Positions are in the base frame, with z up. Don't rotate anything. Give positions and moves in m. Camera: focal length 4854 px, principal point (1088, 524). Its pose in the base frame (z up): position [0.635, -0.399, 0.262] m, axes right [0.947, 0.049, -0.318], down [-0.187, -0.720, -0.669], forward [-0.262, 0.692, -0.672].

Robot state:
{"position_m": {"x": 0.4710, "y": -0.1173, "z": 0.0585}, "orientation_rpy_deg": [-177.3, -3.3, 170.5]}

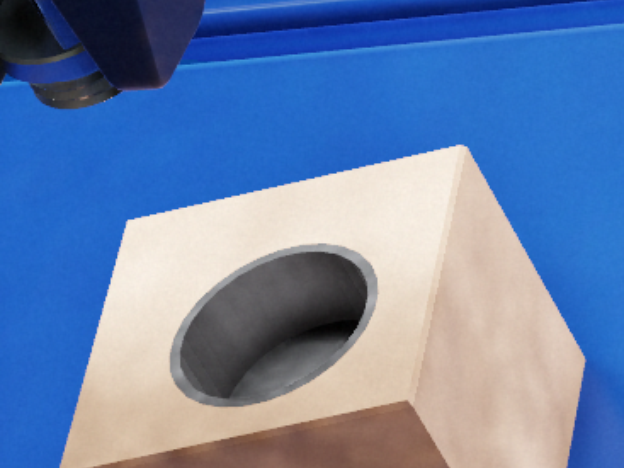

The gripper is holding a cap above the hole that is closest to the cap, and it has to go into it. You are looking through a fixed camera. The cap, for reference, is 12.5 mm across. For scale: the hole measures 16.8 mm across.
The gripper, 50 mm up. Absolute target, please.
{"x": 0.4710, "y": -0.1173, "z": 0.1085}
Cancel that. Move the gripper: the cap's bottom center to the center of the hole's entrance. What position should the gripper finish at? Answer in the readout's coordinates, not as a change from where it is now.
{"x": 0.4714, "y": -0.1154, "z": 0.0279}
